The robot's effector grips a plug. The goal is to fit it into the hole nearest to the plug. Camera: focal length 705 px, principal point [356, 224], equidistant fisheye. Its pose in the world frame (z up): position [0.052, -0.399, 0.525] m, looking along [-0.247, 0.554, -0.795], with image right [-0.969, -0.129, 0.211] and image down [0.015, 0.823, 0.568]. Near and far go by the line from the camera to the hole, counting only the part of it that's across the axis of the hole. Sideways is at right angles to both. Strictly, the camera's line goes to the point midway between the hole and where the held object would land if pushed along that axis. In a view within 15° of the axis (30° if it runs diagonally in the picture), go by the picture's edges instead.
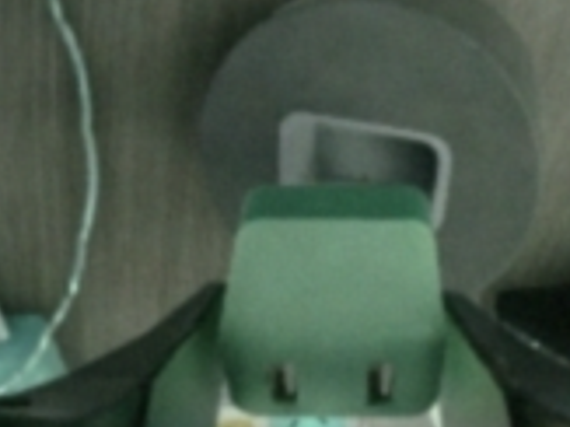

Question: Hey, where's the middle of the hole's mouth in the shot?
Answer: [361, 174]

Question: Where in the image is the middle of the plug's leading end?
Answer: [338, 184]

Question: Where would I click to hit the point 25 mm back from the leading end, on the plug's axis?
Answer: [336, 252]

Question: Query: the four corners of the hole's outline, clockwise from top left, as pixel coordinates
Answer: [290, 117], [441, 144], [429, 231], [288, 203]

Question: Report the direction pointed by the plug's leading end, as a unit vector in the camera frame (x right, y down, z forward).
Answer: [0.00, -0.64, 0.77]

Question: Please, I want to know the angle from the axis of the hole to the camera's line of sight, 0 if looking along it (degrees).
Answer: 31

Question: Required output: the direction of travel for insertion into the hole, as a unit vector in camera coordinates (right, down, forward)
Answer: [0.26, -0.51, 0.82]

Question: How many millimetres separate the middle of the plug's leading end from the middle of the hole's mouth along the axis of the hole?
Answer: 23.4 mm

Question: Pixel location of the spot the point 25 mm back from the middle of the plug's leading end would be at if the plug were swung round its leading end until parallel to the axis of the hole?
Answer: [306, 238]

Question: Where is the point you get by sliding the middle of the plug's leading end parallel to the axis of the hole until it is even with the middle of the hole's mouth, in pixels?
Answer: [362, 145]

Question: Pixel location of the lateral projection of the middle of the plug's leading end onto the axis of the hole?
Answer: [338, 216]

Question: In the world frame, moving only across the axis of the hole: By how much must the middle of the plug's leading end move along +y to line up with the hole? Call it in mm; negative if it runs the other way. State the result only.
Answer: 9.3

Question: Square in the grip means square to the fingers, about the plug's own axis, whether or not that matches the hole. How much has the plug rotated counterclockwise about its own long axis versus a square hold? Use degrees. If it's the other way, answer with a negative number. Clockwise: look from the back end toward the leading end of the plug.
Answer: 1

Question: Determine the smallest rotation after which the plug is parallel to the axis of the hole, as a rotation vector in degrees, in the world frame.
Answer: [5, 16, -3]

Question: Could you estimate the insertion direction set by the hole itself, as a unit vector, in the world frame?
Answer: [-0.46, 0.00, -0.89]

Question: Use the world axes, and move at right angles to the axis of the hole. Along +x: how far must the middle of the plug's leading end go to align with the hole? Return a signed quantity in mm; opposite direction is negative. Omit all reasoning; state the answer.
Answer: -0.9

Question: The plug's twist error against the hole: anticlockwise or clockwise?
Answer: The twist error is anticlockwise.

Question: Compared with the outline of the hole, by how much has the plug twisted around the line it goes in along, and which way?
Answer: Anticlockwise, 3°.

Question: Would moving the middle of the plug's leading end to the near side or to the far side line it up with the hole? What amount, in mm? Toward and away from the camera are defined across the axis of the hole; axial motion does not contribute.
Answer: 8.5 mm to the far side

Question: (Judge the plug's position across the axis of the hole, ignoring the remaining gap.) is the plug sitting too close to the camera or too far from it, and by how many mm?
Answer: too close to the camera, 8.5 mm

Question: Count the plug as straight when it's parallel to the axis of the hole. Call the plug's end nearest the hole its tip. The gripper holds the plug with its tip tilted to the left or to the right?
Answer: The tip is tilted to the left.

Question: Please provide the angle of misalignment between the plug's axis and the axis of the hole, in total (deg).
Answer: 17
